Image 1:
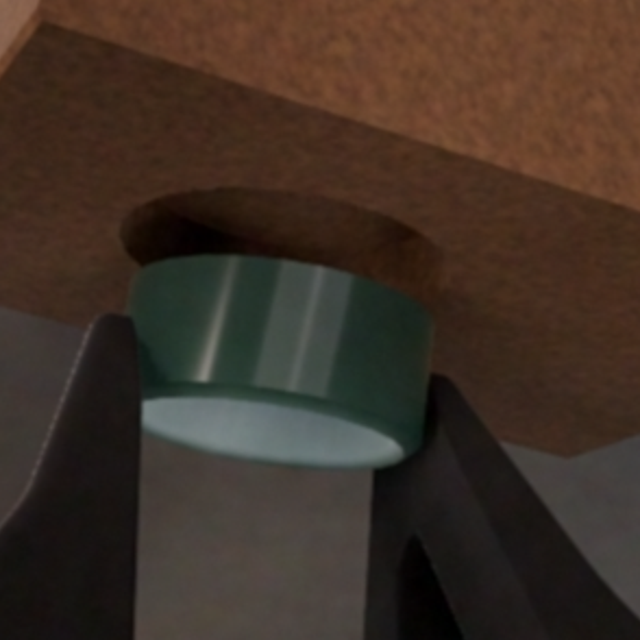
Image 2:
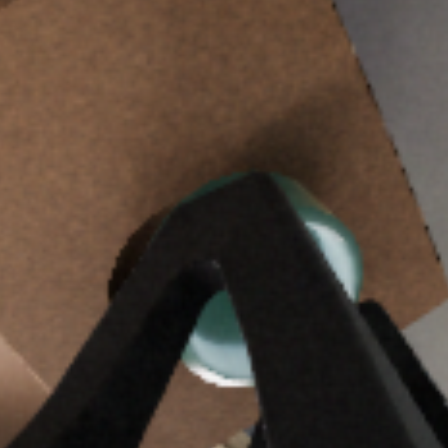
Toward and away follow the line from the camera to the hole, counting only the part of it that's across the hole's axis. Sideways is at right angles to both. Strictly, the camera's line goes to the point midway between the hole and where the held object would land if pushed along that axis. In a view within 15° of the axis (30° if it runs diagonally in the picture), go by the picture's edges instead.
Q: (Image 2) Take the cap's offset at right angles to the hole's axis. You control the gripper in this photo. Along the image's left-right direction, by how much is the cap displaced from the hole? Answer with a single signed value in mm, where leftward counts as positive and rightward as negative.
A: -4.7 mm

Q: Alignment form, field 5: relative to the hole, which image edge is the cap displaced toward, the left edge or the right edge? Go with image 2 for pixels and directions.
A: Right edge

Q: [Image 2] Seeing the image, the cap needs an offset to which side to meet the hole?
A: The left

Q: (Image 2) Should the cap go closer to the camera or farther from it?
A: Farther

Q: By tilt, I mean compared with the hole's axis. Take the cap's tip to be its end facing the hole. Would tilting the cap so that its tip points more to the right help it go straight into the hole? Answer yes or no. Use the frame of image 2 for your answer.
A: yes
